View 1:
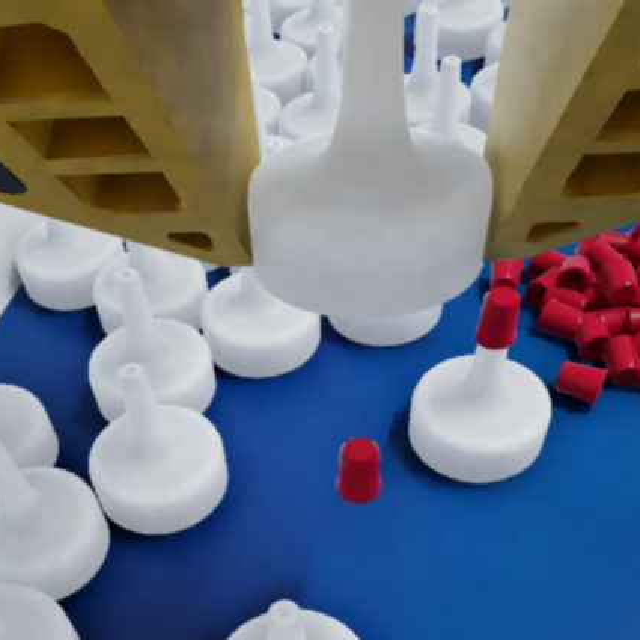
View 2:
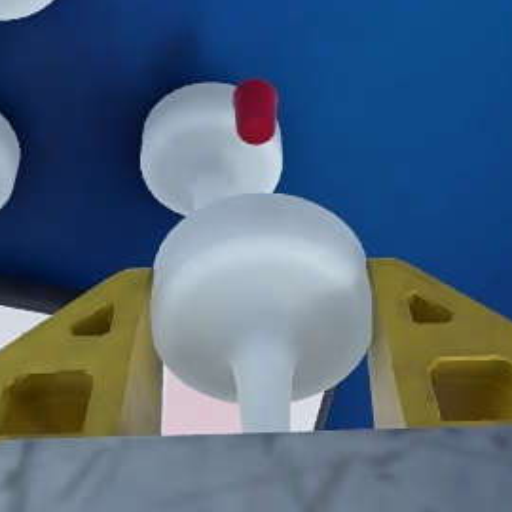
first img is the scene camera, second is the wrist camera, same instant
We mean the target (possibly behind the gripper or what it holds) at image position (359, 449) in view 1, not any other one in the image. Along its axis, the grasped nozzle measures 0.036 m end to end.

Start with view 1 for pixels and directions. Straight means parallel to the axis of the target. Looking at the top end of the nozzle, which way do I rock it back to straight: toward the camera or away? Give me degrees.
Toward the camera, 8°
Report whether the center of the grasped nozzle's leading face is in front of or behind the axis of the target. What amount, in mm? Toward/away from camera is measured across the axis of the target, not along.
1.5 mm behind
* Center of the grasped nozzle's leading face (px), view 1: (365, 256)
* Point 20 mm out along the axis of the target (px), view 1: (362, 362)
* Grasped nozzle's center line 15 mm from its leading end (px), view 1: (370, 141)
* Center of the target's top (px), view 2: (256, 132)
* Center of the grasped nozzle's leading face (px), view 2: (260, 281)
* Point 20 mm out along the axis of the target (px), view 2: (258, 208)
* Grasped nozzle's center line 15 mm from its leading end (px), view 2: (262, 350)
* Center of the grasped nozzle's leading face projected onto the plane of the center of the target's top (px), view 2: (255, 125)
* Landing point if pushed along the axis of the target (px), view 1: (360, 442)
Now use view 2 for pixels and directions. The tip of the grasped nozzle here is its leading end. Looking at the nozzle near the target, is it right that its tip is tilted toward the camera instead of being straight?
No
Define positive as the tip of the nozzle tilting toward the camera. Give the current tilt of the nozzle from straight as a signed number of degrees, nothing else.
-8
